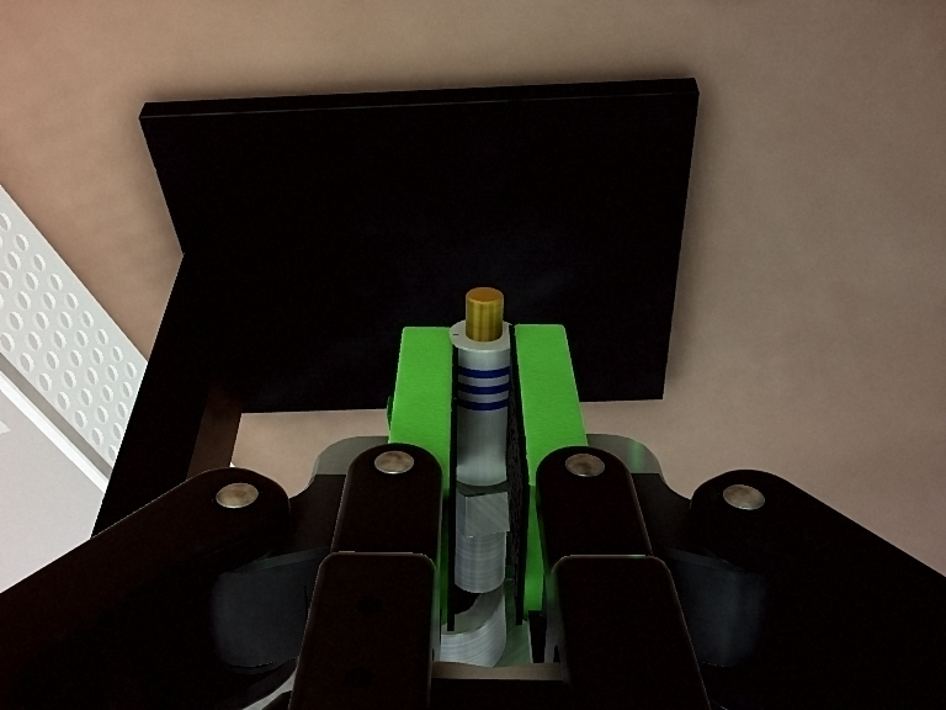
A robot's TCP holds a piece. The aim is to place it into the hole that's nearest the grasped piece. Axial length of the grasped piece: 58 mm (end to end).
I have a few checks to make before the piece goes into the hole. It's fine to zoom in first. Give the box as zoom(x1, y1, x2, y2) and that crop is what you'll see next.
zoom(320, 430, 550, 660)
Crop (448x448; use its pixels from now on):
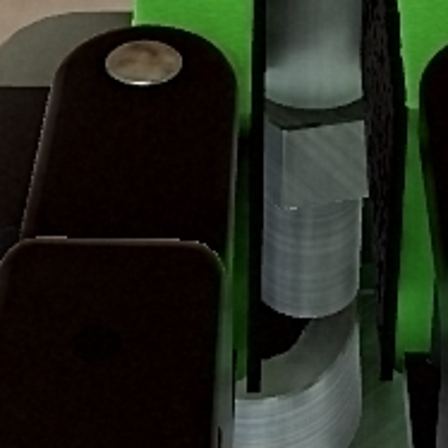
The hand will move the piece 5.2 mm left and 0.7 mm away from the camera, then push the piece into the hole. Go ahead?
No. Swing the piece's tail end 5° left and 14° toward the camera, pivoting on its leading end. Then make that move, and slide it straight in.
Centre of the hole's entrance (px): (254, 310)
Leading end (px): (306, 285)
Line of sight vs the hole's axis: 34°
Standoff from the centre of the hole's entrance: 4.4 mm
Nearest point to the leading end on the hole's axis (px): (251, 284)
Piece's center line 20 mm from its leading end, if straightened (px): (295, 155)
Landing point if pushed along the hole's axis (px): (308, 311)
